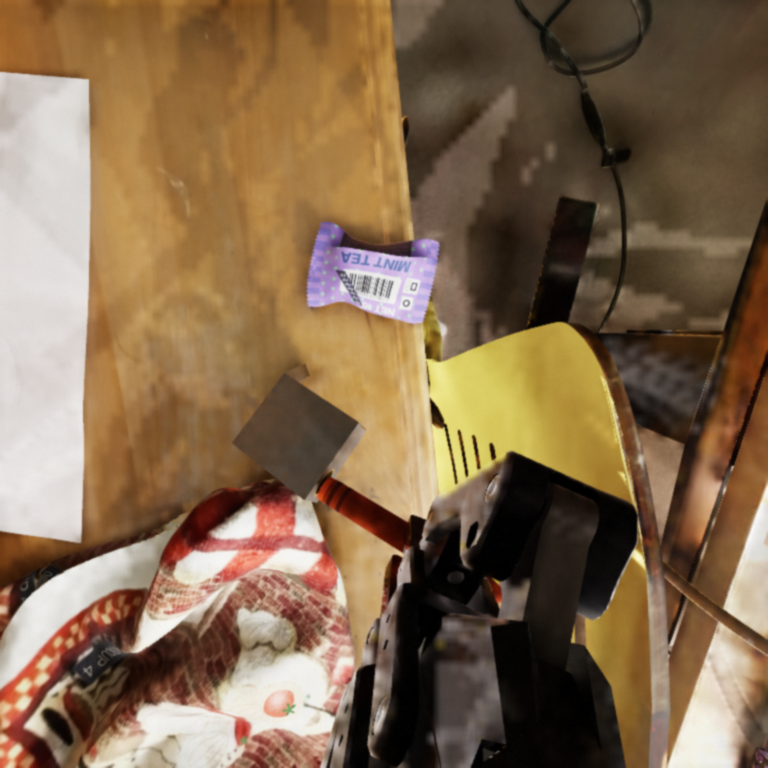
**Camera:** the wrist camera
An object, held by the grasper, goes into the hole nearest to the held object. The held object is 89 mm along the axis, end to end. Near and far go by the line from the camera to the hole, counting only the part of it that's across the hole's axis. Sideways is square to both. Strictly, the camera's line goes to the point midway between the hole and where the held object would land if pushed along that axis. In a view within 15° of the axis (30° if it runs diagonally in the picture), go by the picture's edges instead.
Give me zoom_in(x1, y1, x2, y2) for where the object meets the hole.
zoom_in(270, 450, 400, 580)
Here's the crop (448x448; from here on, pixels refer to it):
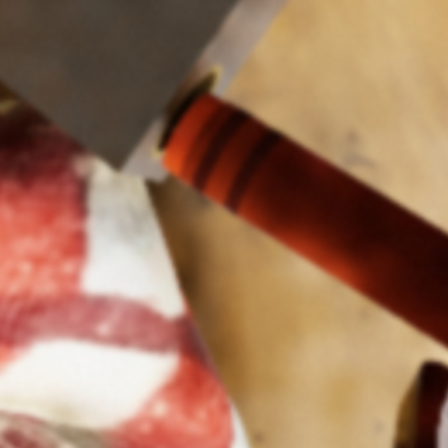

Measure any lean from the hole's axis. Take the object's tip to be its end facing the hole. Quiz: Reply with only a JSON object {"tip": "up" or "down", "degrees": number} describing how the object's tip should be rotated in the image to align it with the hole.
{"tip": "up", "degrees": 5}

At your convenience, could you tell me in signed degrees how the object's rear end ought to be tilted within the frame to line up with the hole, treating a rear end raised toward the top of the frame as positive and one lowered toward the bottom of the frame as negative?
-5°

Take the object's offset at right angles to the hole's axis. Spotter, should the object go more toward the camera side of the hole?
No

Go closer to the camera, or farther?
Farther.

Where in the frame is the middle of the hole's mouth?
[187, 111]

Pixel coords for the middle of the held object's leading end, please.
[184, 128]

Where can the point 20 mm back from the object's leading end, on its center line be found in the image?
[309, 205]

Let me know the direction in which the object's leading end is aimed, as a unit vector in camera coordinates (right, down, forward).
[-0.85, -0.41, 0.34]

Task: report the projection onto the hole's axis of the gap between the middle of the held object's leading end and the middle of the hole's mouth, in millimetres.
3

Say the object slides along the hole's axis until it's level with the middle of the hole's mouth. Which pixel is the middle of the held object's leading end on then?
[168, 115]

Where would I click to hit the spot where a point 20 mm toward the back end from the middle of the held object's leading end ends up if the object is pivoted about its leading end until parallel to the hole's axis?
[302, 217]
